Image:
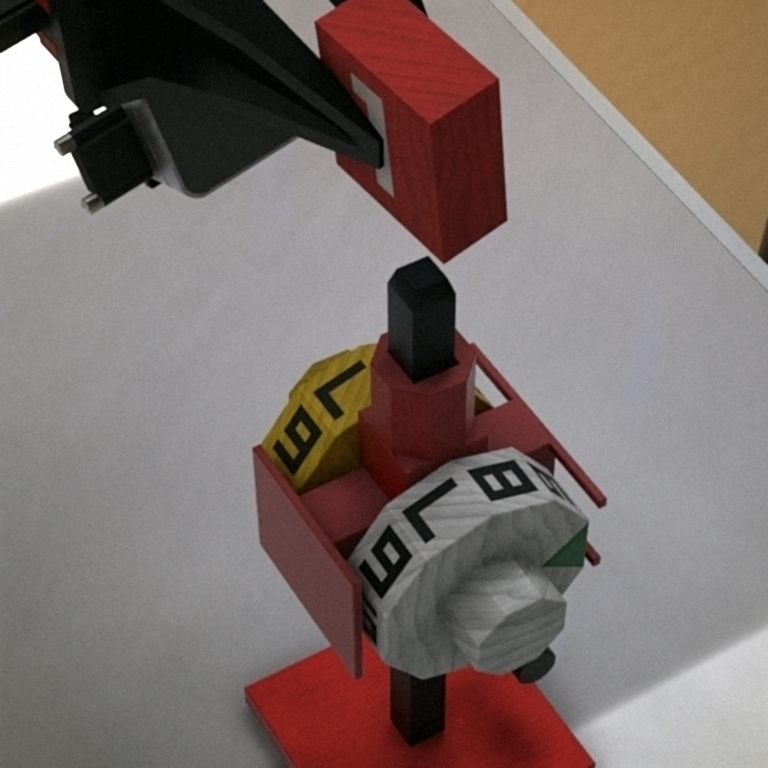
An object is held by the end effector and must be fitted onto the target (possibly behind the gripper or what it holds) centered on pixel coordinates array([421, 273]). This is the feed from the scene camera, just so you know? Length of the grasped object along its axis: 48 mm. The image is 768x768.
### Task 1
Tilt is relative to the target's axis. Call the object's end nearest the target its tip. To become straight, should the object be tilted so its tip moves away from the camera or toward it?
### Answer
It should be tilted so its tip moves toward the camera.
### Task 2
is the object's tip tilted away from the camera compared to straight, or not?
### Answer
yes
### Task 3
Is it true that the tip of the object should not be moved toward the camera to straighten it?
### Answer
No
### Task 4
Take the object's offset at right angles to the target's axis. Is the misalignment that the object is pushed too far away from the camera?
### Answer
Yes
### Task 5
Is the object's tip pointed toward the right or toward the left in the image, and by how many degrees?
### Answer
Toward the right, 4°
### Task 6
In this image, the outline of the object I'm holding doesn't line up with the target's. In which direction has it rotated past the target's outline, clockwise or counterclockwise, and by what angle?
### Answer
Counterclockwise, 13°.
